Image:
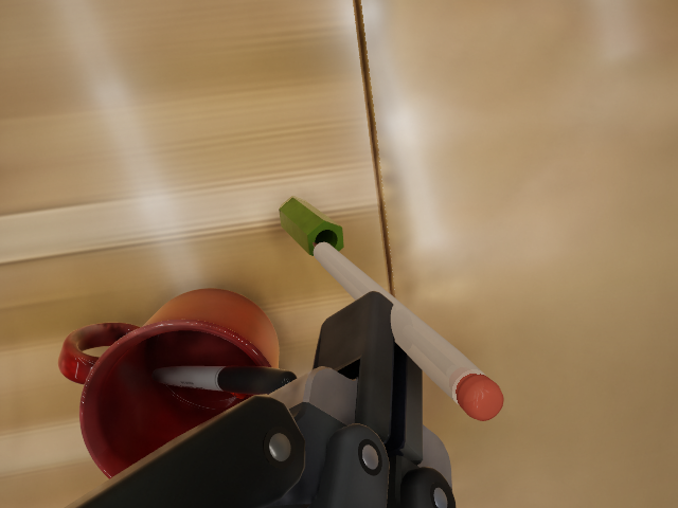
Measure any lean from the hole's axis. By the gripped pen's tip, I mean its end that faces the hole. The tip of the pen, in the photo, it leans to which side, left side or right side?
right
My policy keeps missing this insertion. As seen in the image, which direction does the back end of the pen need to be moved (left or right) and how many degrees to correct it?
Right, 5 degrees
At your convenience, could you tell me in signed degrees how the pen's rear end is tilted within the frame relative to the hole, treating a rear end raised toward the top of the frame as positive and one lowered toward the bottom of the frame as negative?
+6°
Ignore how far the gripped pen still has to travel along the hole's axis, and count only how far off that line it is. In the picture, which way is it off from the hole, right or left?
left
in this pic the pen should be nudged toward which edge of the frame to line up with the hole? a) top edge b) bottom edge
b
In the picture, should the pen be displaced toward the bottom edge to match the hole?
Yes
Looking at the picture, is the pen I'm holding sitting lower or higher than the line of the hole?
higher
